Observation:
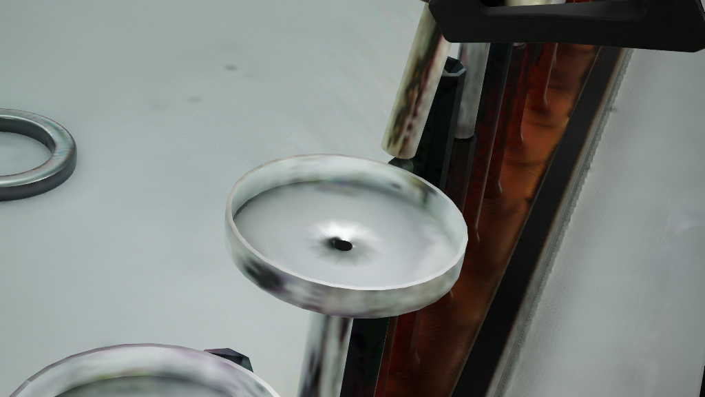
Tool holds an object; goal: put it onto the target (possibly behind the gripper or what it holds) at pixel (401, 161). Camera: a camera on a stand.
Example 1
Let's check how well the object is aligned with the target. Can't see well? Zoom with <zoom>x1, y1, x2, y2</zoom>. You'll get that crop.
<zoom>330, 80, 440, 190</zoom>
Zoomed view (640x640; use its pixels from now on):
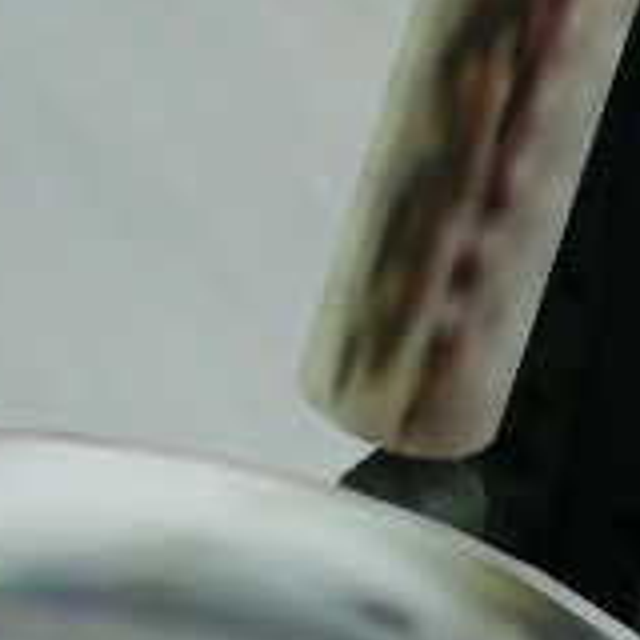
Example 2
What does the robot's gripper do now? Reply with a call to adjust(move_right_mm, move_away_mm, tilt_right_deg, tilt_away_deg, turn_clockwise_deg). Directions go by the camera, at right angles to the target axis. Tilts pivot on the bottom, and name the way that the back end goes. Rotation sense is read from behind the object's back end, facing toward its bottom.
adjust(1.7, -2.5, -8, -1, 0)
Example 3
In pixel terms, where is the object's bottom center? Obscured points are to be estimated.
[397, 402]
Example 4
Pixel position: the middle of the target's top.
[414, 475]
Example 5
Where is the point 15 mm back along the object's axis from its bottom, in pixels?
[466, 186]
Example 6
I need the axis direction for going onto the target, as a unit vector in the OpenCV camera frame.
[-0.12, 0.85, 0.51]
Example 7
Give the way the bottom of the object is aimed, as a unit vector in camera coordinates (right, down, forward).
[-0.25, 0.83, 0.50]
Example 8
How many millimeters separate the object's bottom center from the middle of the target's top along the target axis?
3.4 mm
